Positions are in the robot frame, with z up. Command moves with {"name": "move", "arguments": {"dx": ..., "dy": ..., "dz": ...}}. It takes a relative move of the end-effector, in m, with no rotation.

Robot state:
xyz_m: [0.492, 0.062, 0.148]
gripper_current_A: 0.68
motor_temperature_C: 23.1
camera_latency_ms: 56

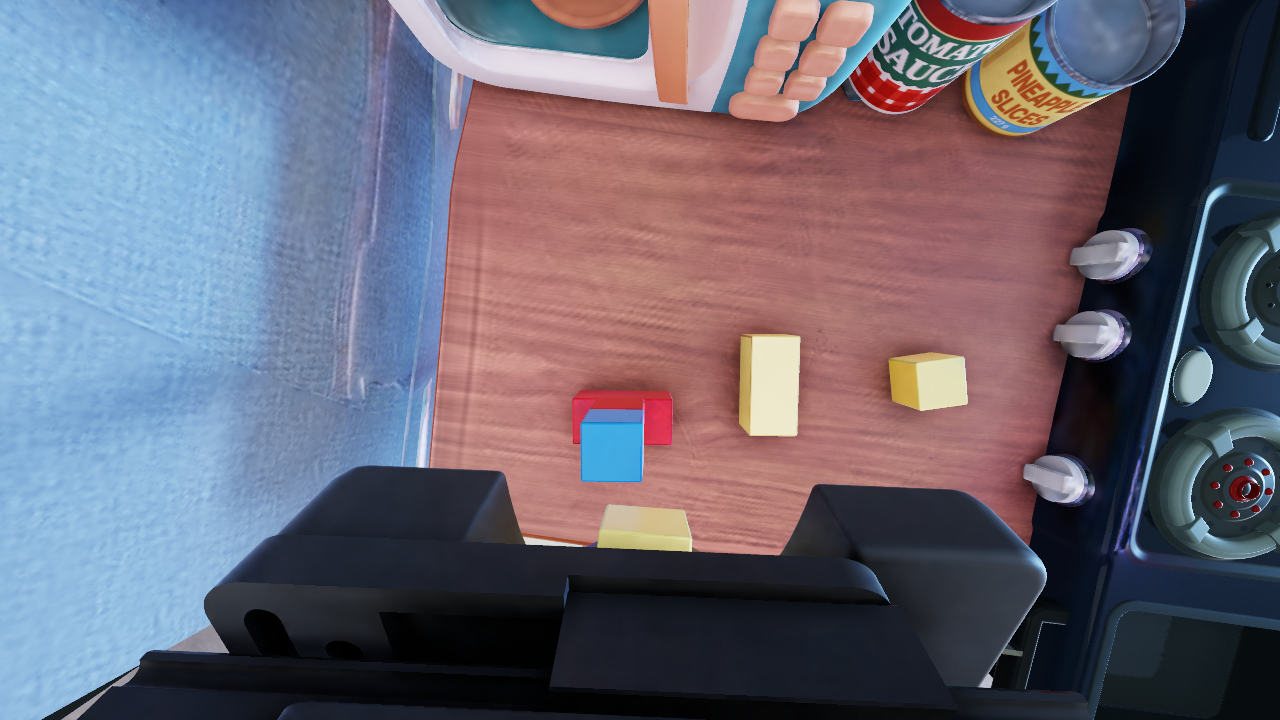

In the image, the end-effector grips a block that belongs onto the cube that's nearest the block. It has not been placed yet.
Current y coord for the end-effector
0.062 m
